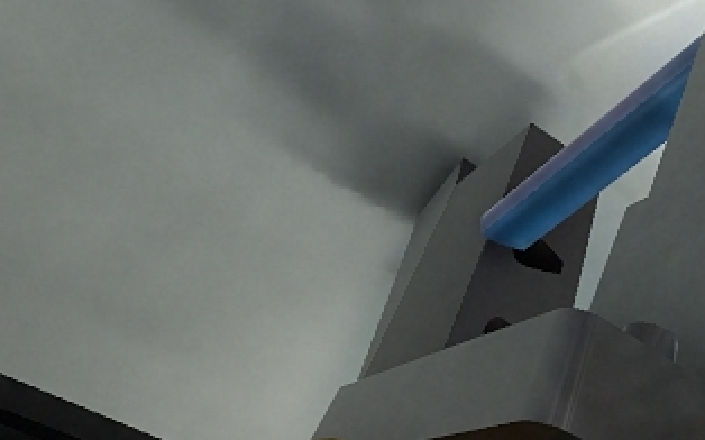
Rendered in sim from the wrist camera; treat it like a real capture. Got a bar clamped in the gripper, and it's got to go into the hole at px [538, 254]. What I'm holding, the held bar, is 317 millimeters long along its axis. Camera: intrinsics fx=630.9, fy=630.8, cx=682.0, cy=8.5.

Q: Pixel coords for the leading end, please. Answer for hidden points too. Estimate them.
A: (503, 232)

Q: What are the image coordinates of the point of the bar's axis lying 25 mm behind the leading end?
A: (571, 178)

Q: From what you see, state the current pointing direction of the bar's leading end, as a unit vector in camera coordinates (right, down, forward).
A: [-0.71, 0.61, 0.35]

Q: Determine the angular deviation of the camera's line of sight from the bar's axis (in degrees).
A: 46

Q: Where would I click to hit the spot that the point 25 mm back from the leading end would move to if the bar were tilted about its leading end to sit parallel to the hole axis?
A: (568, 186)

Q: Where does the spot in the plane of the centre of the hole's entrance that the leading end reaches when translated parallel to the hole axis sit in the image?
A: (498, 236)

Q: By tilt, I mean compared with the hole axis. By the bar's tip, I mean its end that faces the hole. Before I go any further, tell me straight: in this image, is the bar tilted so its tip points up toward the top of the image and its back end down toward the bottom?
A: No

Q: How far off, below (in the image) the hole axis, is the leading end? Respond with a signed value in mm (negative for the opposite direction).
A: -9.1

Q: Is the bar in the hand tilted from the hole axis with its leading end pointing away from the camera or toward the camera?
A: Toward

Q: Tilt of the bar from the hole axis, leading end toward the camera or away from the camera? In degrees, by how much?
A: 5 deg toward

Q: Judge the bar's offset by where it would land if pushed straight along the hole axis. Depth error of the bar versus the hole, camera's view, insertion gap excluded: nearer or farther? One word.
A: nearer
